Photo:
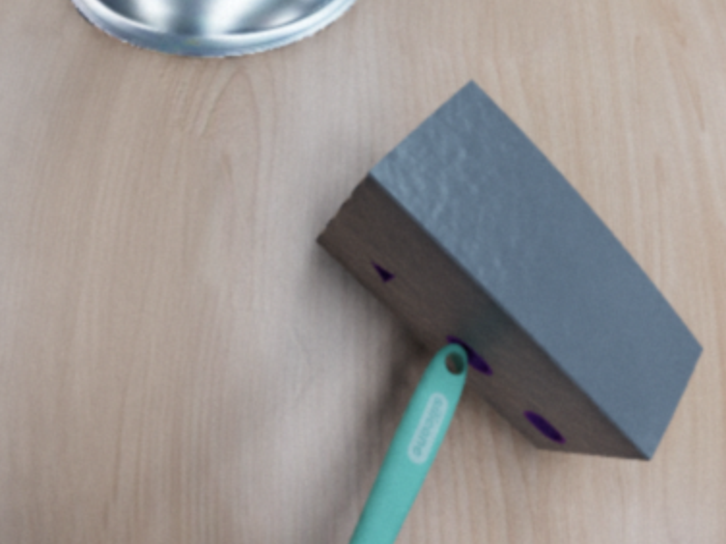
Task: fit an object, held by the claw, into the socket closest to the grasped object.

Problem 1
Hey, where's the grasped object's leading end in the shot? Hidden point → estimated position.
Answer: (458, 346)
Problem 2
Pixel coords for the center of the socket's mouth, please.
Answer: (469, 355)
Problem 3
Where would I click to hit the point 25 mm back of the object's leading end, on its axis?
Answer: (431, 409)
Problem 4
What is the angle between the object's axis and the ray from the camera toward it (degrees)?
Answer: 59
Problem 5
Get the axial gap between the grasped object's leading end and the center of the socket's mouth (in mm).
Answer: 0.4
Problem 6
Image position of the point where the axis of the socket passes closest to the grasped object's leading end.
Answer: (468, 356)
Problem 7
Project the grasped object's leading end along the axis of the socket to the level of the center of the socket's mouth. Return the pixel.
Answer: (459, 345)
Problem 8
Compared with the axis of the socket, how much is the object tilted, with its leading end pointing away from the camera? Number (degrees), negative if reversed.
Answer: 11
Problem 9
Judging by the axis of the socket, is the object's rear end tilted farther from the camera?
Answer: no
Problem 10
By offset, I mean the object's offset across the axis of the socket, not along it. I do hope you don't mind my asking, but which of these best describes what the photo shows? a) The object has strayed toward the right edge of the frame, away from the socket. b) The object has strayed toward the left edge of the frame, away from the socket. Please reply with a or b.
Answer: b
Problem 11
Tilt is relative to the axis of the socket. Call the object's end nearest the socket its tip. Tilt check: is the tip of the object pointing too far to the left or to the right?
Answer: left
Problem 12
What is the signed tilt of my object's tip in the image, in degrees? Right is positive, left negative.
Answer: -12°
